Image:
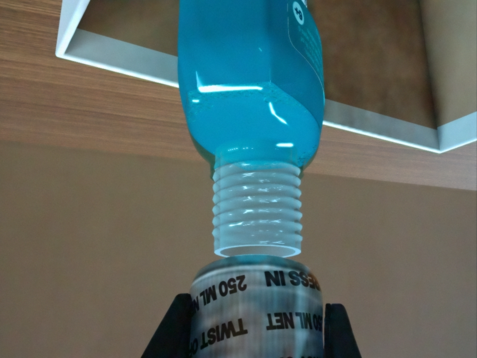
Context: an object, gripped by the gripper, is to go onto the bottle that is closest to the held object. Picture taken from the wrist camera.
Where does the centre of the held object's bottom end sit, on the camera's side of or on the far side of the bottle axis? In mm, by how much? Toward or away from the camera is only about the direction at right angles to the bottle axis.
7.4 mm to the camera's side
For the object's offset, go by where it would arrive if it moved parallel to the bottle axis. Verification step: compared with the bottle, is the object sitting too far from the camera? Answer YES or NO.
NO
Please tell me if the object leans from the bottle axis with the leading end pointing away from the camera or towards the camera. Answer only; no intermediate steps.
away
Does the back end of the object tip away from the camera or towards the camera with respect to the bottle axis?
towards
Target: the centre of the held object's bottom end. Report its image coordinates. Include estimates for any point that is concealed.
(255, 279)
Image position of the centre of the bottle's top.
(257, 252)
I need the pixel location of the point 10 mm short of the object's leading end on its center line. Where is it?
(255, 317)
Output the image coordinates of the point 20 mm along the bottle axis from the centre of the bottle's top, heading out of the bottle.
(258, 329)
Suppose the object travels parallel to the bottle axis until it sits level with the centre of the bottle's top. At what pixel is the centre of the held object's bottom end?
(254, 247)
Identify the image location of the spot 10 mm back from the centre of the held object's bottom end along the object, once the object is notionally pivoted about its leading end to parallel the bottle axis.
(255, 319)
